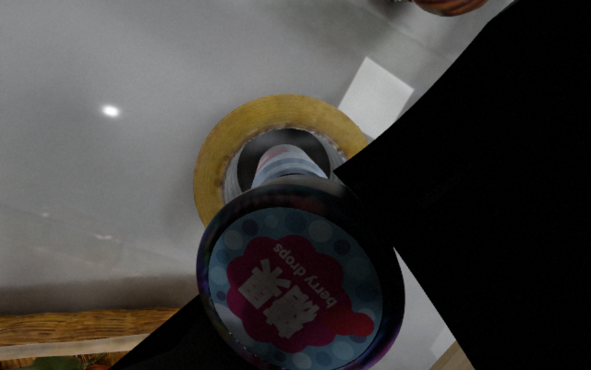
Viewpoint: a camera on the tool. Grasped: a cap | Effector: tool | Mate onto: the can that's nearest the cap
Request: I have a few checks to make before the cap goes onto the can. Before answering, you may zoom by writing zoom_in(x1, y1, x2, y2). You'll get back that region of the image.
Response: zoom_in(160, 70, 460, 370)
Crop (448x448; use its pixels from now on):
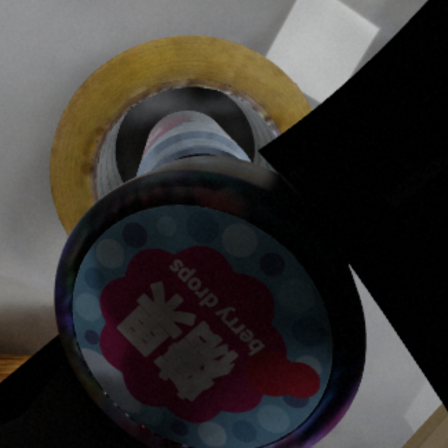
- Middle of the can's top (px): [200, 208]
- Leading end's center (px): [214, 278]
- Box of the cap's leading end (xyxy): [102, 155, 346, 389]
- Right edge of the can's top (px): [261, 193]
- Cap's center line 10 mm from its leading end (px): [202, 307]
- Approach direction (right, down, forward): [-0.10, -0.30, 0.95]
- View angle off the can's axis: 24°
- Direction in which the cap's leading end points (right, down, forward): [0.24, -0.17, 0.95]
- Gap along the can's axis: 40.8 mm
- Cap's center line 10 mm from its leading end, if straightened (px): [222, 314]
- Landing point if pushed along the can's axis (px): [196, 200]

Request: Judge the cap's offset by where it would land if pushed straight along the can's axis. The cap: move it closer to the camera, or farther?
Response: Farther

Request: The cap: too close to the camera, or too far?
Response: Too close

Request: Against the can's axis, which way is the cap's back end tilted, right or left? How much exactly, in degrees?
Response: 18° left

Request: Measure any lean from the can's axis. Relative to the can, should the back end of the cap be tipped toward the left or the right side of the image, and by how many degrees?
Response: Toward the right side, 18 degrees

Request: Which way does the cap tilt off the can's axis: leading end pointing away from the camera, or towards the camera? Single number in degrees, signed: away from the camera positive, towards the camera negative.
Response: 11

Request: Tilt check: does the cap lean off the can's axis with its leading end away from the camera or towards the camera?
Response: Away
